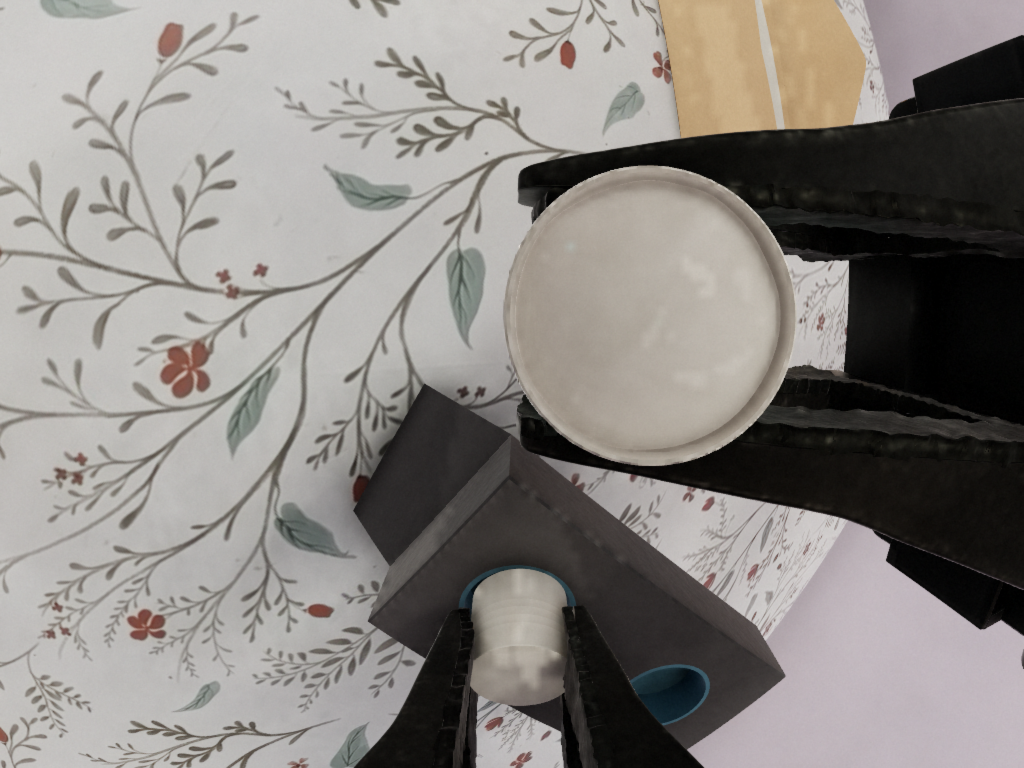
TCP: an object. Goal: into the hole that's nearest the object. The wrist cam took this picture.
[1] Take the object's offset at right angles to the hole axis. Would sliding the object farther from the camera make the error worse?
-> No
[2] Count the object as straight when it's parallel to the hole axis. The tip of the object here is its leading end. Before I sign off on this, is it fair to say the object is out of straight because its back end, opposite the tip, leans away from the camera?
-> Yes
